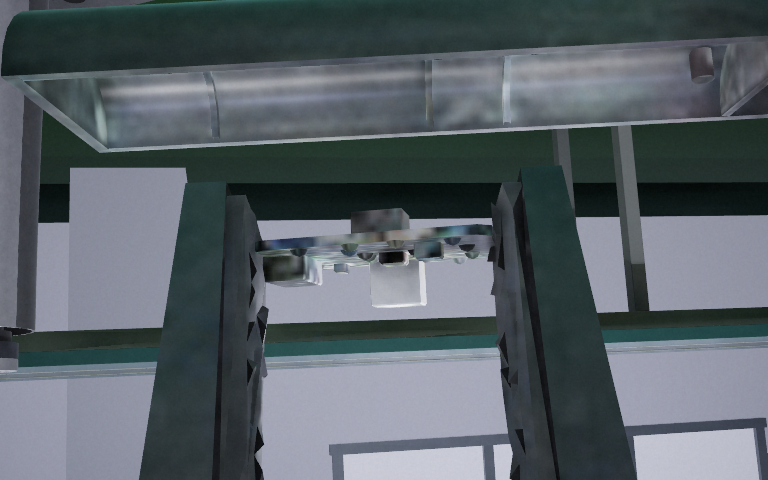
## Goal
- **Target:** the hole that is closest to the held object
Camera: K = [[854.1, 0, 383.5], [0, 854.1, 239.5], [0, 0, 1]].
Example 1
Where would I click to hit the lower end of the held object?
(380, 214)
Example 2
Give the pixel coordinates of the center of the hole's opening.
(414, 101)
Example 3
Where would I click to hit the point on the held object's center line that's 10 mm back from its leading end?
(384, 299)
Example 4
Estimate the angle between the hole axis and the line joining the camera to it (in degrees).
71.3 deg
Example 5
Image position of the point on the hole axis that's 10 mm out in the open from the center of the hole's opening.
(419, 177)
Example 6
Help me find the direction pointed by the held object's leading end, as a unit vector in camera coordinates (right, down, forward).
[-0.05, -0.99, 0.15]
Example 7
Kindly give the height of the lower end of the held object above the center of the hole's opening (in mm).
15.4 mm
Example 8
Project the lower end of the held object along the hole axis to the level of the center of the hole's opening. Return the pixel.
(374, 88)
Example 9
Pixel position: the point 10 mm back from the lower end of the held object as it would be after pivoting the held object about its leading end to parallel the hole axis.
(384, 299)
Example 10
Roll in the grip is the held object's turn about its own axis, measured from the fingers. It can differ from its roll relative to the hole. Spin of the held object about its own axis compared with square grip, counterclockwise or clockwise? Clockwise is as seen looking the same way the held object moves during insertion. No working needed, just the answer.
Counterclockwise
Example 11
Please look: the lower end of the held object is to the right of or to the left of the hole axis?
Left
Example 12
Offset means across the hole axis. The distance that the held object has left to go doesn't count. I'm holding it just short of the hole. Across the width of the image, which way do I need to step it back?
To the right.
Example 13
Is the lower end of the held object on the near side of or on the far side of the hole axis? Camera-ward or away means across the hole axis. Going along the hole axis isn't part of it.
Near side
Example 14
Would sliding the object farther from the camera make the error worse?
No
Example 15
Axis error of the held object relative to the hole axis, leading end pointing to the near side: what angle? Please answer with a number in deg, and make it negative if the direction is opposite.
1.2
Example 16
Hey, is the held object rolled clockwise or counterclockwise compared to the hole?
Counterclockwise
